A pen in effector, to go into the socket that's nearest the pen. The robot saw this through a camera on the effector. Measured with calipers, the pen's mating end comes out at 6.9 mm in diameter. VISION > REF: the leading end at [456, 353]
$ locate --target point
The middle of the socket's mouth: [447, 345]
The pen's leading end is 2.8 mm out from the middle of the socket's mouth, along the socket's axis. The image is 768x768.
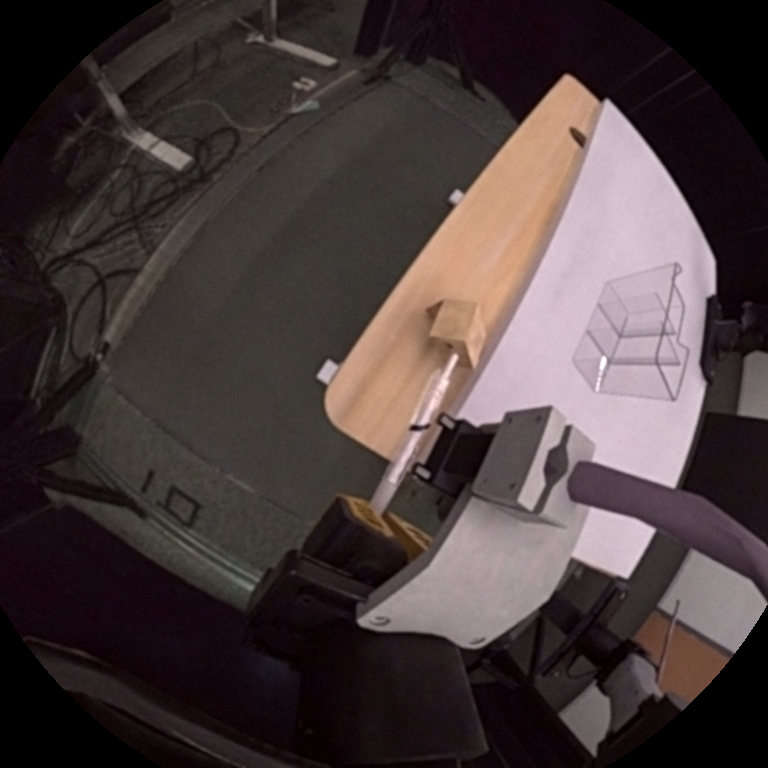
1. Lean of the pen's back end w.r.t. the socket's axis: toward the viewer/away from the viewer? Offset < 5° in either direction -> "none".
none

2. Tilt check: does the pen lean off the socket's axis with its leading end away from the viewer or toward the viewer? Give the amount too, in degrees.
toward, 1°

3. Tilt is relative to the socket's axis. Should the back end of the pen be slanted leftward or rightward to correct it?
It should be slanted rightward.

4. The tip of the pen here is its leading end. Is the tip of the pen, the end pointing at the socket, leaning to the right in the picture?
Yes
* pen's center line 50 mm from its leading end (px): [424, 417]
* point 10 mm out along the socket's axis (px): [442, 357]
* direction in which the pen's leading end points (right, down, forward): [0.47, -0.84, 0.25]
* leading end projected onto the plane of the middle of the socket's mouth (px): [457, 349]
